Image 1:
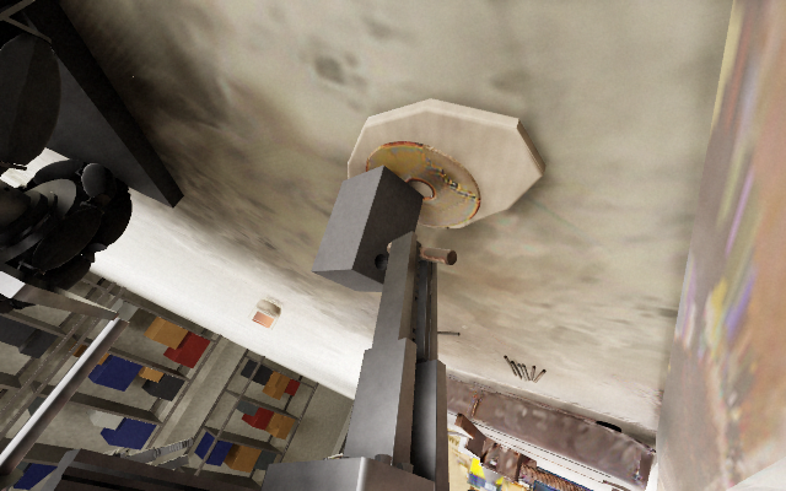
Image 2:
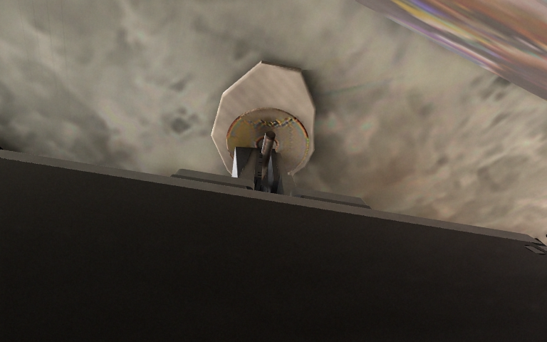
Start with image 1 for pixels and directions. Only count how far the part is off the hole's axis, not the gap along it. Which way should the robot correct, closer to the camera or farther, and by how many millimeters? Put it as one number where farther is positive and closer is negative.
-3 mm

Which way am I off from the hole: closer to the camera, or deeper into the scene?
Deeper into the scene.

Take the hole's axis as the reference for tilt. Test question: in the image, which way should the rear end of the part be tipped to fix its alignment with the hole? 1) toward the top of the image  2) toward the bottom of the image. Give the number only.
1

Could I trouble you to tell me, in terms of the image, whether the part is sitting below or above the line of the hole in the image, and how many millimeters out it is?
Above, 7 mm

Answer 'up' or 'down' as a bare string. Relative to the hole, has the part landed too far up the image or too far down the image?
up

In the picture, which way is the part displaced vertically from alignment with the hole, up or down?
Up

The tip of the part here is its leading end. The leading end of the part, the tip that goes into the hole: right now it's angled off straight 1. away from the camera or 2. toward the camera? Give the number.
1
